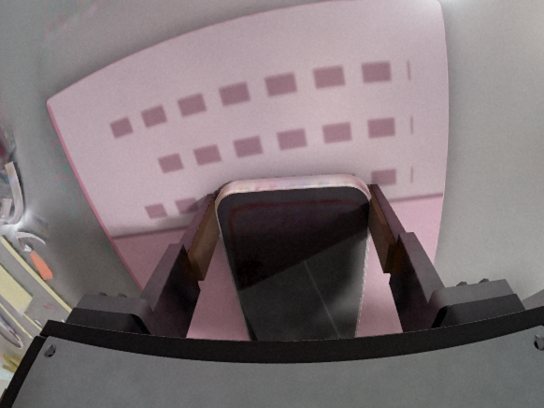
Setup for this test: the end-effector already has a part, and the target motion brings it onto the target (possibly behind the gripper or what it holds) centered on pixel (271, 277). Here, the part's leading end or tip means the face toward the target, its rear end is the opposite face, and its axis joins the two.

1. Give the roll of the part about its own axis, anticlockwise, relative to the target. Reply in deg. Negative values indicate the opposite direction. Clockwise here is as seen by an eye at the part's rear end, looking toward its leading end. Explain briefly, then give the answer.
Across its leading end, its midline runs from [242, 294] to [358, 290]
Matched to the target, that would run from [244, 298] to [358, 286]
So it's rolled about 5° clockwise
Final answer: -5

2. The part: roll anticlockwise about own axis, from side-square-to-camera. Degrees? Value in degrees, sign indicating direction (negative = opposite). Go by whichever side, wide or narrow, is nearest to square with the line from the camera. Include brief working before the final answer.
Across its leading end, its midline runs from [242, 294] to [358, 290]
Square to the camera, that would run from [242, 292] to [358, 292]
So it's rolled about 3° anticlockwise
Final answer: 3

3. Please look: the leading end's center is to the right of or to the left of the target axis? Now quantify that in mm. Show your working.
Leading end at [300, 293], target at [271, 277]
Gap along the axis ≈ 4.3 mm
Pushed straight on, it lands at [300, 288]
Its miss has a component of 29.3 px to the right
Scale that way ≈ 1.57 px/mm
Offset = 29.3 / 1.57 = 18.7 mm
Final answer: 18.7 mm right

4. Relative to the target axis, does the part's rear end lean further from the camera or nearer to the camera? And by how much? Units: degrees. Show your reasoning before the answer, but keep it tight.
Leading end at [300, 293]
10 mm back along its center line: [300, 305]
If it were straight, that would be at [300, 305]
The difference has a component of 0.3 px nearer to the camera
At about 1.03 px/mm, that's 0.3 / 1.03 = 0.3 mm
Its rear end leans asin(0.3 / 10) = 2° that way, so its leading end points further from the camera
Final answer: 2° nearer

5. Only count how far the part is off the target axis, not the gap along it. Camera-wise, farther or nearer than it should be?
Farther

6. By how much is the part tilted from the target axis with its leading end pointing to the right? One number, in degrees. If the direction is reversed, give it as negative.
-1

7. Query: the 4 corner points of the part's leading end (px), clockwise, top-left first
[215, 181], [367, 171], [349, 355], [260, 358]

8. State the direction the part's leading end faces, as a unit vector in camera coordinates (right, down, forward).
[0.06, -0.55, 0.83]

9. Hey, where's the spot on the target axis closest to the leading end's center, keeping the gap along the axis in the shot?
[271, 282]
